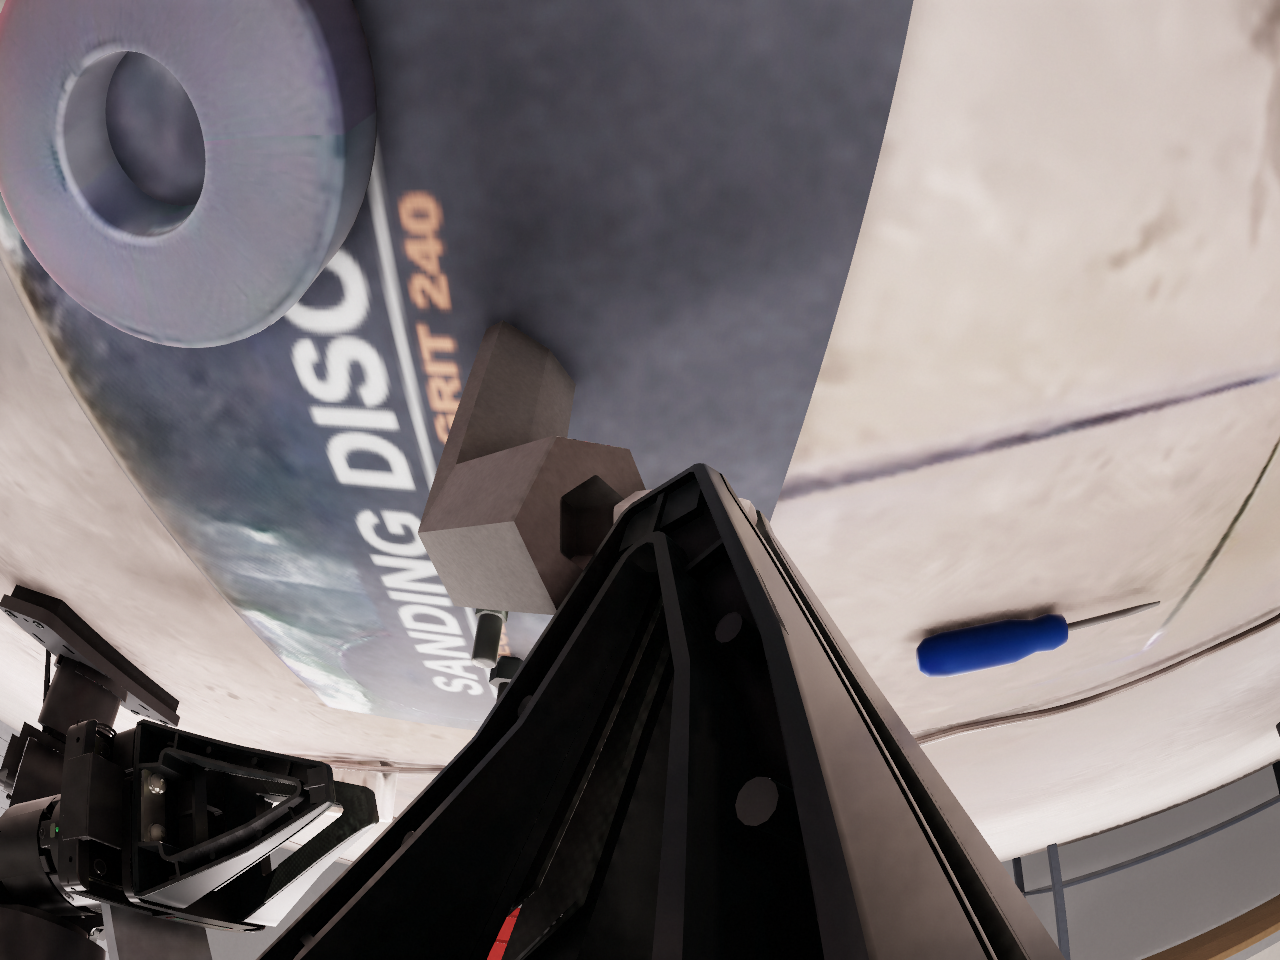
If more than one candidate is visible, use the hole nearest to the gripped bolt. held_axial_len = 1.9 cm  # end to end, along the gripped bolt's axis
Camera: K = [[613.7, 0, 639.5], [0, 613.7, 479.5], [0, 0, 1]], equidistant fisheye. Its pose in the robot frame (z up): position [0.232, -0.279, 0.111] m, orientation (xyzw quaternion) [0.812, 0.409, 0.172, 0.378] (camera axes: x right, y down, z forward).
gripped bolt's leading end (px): [633, 526]
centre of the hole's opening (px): [595, 526]
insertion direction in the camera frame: [-0.71, 0.12, 0.70]
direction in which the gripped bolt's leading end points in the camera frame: [-0.70, 0.10, 0.71]

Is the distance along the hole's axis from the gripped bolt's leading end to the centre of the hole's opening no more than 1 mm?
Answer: yes
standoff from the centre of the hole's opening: 0.3 mm
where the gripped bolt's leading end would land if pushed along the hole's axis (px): [631, 526]

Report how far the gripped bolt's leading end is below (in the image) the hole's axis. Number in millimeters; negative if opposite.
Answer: 0.6

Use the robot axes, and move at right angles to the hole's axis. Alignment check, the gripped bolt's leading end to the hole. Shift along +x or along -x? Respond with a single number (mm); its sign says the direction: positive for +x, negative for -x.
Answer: -5.8

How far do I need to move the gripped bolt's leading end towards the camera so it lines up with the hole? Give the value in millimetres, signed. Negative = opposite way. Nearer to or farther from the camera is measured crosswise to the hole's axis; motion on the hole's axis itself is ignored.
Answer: 6.6

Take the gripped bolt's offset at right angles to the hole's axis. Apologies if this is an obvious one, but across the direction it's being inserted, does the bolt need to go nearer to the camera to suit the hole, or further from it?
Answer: nearer

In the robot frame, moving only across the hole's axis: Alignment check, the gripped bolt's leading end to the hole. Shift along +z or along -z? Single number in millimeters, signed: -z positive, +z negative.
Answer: -2.9

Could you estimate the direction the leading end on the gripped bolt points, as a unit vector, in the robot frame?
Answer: [0.04, -0.93, -0.37]

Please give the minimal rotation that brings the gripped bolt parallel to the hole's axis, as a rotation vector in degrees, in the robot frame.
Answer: [-2, 0, 0]
